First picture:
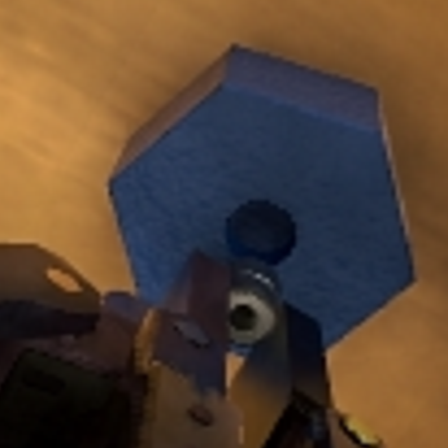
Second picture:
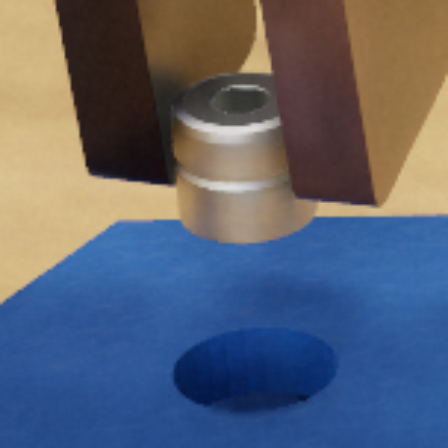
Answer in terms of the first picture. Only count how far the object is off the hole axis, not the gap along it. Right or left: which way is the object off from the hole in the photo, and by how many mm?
Left, 1 mm

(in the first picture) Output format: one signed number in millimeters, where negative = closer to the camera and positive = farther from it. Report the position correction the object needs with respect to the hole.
-3
